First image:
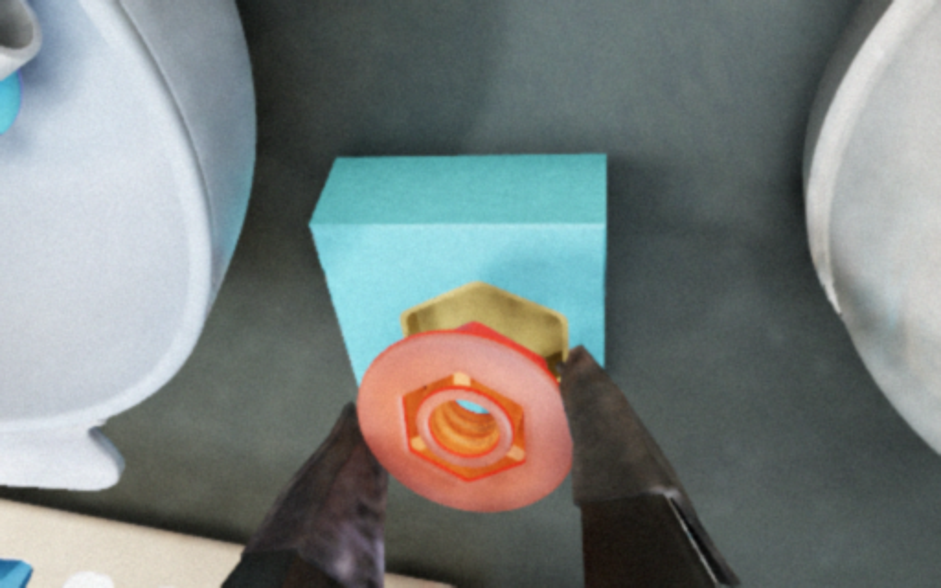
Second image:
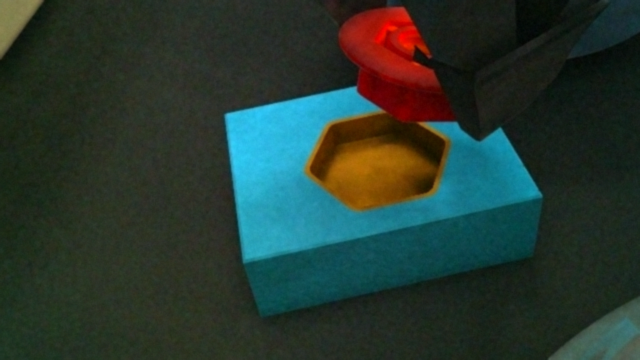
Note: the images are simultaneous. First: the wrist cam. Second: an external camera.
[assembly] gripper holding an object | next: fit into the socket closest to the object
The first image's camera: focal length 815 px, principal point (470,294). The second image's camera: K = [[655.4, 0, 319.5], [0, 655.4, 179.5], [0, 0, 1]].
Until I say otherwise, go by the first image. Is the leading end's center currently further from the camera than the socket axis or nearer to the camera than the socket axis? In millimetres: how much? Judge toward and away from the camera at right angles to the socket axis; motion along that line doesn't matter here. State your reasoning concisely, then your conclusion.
The first image: leading end at (479,385), socket at (485,347)
The second image: leading end at (416,93), socket at (377,155)
Let g be the gap along the axis, d the offset away from the first image's camera, and s the offset to the right in the first image
s ≈ -0.1 mm
In the first image it looks 6.8 mm out along the axis: 0.75 g + 0.66 d = 6.8
In the second image it looks 9.4 mm across the axis (right is positive): -1.0 d + 0.01 s = 9.4
Solving: g = 17.3 mm, d = -9.4 mm
Answer: 9.4 mm nearer
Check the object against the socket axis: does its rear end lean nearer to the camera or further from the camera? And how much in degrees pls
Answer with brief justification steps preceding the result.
Leading end at (479,385)
10 mm back along its center line: (466,421)
If it were straight, that would be at (473,432)
The difference has a component of 8.1 px nearer to the camera
At about 3.59 px/mm, that's 8.1 / 3.59 = 2.3 mm
Its rear end leans asin(2.3 / 10) = 13° that way, so its leading end points further from the camera
Answer: 13° nearer
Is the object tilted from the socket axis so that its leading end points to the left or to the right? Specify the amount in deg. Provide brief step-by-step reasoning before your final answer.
Leading end at (479,385)
10 mm back along its center line: (466,421)
If it were straight, that would be at (473,432)
The difference has a component of 7.7 px to the left
At about 6.05 px/mm, that's 7.7 / 6.05 = 1.3 mm
Its rear end leans asin(1.3 / 10) = 7° that way, so its leading end points to the right
Answer: 7° right
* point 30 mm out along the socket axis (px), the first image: (467,476)
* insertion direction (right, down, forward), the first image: [0.12, -0.70, 0.71]
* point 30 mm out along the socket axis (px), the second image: (369,49)
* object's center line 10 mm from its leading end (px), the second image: (425,51)
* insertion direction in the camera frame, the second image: [0.12, 0.71, 0.70]
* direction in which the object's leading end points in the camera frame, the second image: [-0.11, 0.79, 0.60]
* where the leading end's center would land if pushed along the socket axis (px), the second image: (417,151)
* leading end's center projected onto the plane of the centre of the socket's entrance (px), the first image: (489,314)
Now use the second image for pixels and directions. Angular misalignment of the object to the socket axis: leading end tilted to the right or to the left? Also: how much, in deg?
13° left
